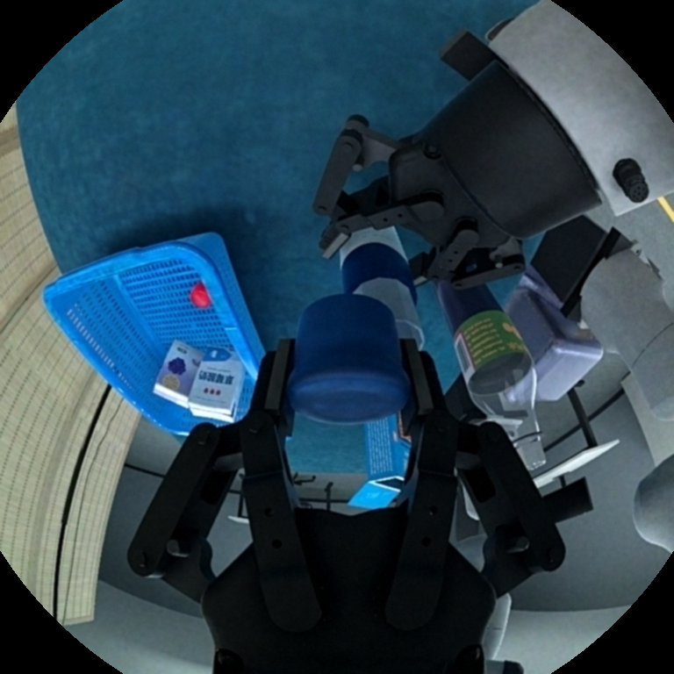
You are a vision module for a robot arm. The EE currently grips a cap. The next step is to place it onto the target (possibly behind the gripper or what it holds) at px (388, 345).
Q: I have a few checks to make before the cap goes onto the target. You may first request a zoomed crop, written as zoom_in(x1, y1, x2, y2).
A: zoom_in(190, 150, 520, 480)
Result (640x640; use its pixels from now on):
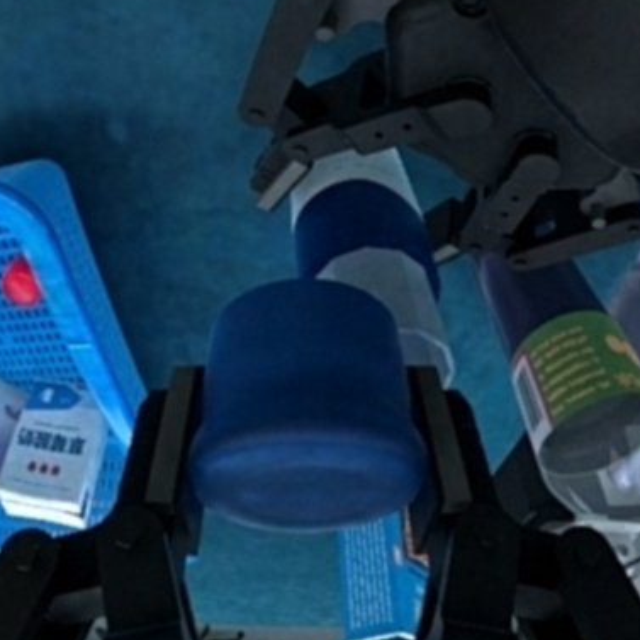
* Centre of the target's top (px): (384, 379)
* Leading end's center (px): (304, 347)
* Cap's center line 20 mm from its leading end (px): (306, 419)
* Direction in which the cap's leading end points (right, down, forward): [0.00, -0.80, 0.61]
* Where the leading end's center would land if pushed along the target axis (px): (304, 330)
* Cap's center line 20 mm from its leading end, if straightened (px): (307, 414)
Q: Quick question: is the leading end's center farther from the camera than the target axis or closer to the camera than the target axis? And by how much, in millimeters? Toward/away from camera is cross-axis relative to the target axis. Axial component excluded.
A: 21.7 mm closer
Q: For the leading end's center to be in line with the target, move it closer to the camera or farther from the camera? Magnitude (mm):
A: 21.7 mm farther
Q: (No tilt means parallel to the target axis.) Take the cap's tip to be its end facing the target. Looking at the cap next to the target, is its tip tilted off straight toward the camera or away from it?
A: Its tip is tilted off toward the camera.
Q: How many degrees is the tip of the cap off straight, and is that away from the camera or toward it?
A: 6°, toward the camera
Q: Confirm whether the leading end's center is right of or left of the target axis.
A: Left
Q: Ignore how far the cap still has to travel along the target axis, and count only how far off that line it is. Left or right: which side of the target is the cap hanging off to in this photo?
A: left
